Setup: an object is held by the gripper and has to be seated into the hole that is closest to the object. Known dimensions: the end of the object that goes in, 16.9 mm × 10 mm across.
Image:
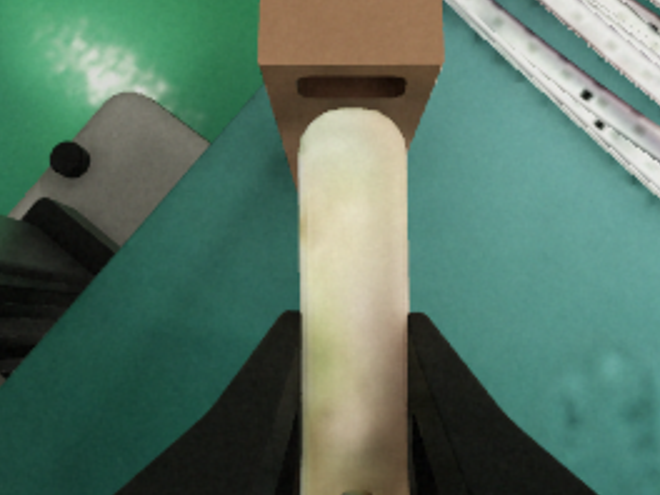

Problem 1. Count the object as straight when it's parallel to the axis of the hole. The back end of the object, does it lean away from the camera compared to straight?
Yes
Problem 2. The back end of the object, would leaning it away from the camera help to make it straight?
No
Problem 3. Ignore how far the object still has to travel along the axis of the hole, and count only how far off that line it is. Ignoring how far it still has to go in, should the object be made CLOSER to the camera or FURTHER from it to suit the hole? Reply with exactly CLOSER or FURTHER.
FURTHER
